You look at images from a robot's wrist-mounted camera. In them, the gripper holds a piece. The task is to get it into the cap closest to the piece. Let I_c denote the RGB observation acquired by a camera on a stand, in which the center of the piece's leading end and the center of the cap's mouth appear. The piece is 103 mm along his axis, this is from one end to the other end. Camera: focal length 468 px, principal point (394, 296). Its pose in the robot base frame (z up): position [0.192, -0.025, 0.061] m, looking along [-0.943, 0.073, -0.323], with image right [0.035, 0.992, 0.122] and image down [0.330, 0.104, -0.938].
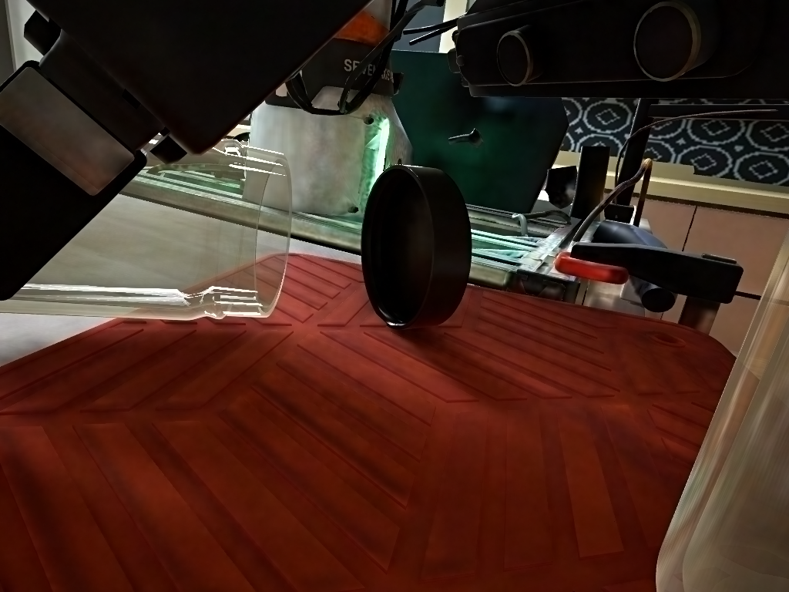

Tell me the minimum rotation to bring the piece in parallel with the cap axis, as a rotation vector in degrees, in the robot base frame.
[6, 3, 2]
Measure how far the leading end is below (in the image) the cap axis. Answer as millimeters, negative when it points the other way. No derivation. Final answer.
-3
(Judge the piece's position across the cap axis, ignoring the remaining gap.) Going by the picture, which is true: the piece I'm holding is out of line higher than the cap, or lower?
higher
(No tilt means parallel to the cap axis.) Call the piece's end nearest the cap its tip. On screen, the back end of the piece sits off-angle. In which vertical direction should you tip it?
Down
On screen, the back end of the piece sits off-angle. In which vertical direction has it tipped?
Up
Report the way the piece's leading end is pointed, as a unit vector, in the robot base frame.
[-0.38, 0.92, -0.10]
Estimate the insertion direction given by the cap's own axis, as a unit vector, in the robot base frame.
[-0.41, 0.91, 0.01]
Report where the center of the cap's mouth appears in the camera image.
(392, 248)
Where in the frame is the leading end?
(270, 236)
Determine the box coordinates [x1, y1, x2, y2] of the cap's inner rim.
[361, 168, 432, 326]
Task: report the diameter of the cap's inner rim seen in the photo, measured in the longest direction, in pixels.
158
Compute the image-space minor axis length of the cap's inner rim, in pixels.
71
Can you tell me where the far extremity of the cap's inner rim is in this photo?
(361, 247)
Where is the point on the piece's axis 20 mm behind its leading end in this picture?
(191, 226)
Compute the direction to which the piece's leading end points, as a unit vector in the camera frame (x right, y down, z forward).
[0.89, 0.07, 0.46]
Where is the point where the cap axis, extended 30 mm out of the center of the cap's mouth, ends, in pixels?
(296, 249)
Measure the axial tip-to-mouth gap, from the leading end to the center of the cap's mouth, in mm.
37
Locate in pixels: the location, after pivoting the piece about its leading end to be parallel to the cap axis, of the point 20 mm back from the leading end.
(191, 235)
